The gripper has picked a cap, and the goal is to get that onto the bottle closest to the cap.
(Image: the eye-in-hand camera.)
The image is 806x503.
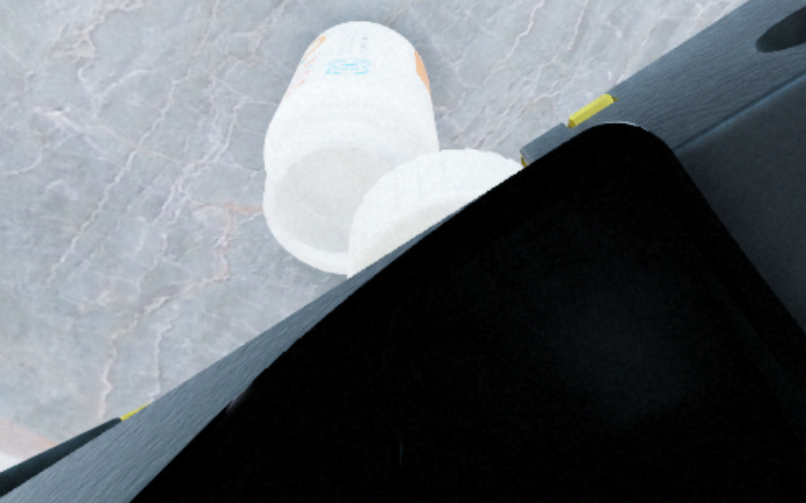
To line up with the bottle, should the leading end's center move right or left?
Left
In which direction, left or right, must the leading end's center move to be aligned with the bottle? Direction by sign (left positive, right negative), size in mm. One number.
22.3
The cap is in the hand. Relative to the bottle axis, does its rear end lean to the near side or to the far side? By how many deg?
Far side, 0.3°
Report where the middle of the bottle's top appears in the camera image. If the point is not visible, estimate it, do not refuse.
[347, 213]
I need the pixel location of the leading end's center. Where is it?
[455, 242]
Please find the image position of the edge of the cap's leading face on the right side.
[555, 238]
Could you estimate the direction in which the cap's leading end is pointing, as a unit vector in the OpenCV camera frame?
[-0.10, -0.58, 0.81]
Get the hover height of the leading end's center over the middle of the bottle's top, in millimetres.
12.7 mm
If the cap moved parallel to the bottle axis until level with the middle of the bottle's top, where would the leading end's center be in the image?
[448, 208]
